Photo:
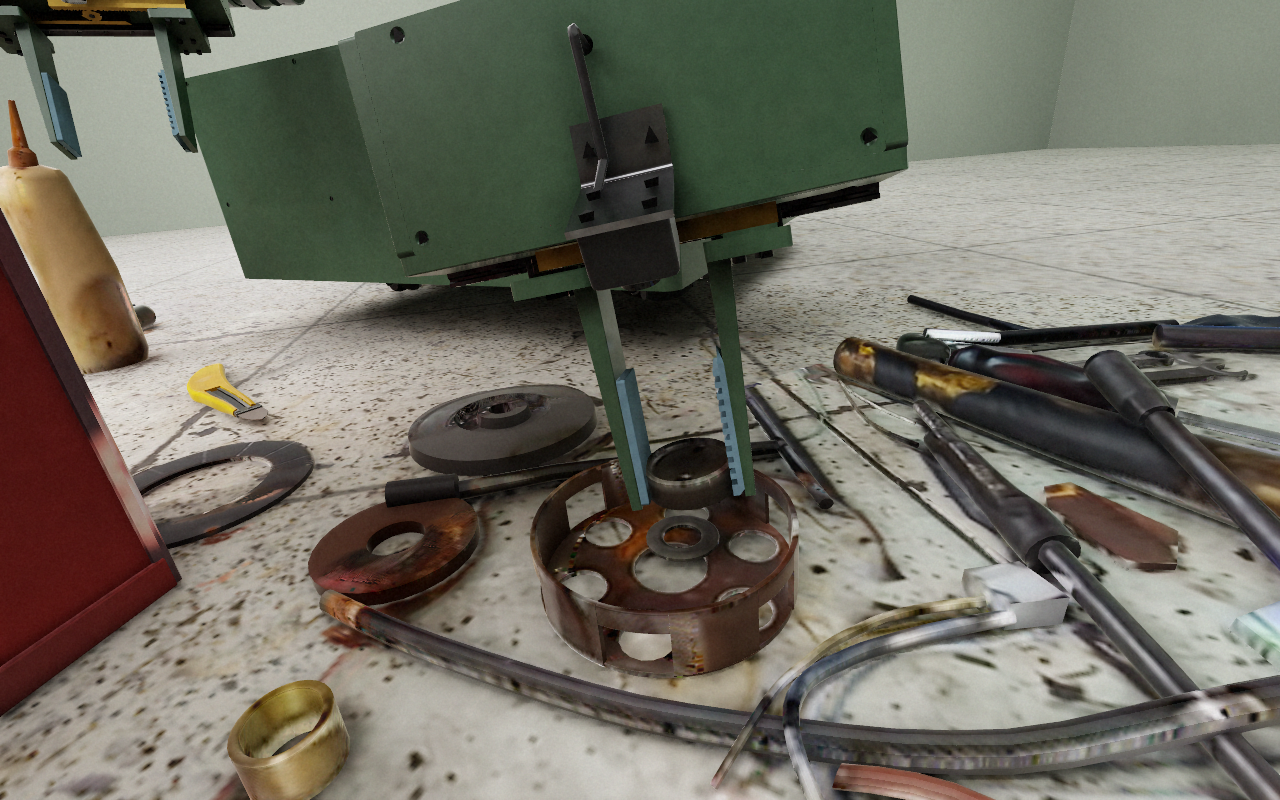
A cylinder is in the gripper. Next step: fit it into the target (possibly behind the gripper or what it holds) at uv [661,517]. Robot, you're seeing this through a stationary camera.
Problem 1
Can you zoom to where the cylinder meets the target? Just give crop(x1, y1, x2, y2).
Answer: crop(490, 230, 1030, 770)
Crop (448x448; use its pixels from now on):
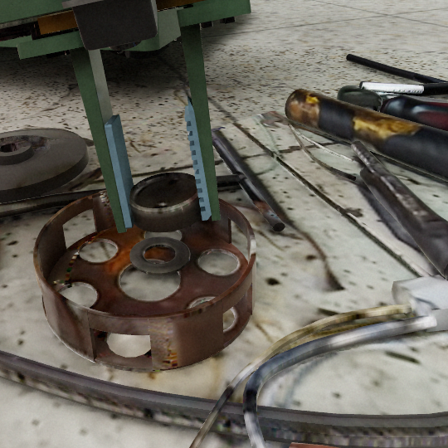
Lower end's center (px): x=169, y=211
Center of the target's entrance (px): x=142, y=238
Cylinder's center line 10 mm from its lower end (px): x=165, y=191
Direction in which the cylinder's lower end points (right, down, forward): [0.21, 0.91, 0.35]
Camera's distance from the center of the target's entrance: 22.0 cm
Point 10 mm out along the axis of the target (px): x=141, y=219
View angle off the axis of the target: 55°
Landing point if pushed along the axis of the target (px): x=170, y=235
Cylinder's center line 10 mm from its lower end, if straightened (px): x=168, y=191
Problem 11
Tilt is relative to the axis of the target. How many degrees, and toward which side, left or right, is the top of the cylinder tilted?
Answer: 8 degrees, left
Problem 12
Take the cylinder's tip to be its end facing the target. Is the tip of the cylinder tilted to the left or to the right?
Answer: The tip is tilted to the right.
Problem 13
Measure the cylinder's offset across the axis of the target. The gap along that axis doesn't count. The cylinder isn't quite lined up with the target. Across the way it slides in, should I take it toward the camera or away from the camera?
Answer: toward
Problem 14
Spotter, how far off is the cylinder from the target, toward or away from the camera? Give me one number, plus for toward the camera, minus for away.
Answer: -1.9 mm
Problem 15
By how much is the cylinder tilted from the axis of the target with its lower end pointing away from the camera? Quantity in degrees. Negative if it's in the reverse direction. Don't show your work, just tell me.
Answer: -2
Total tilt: 8°
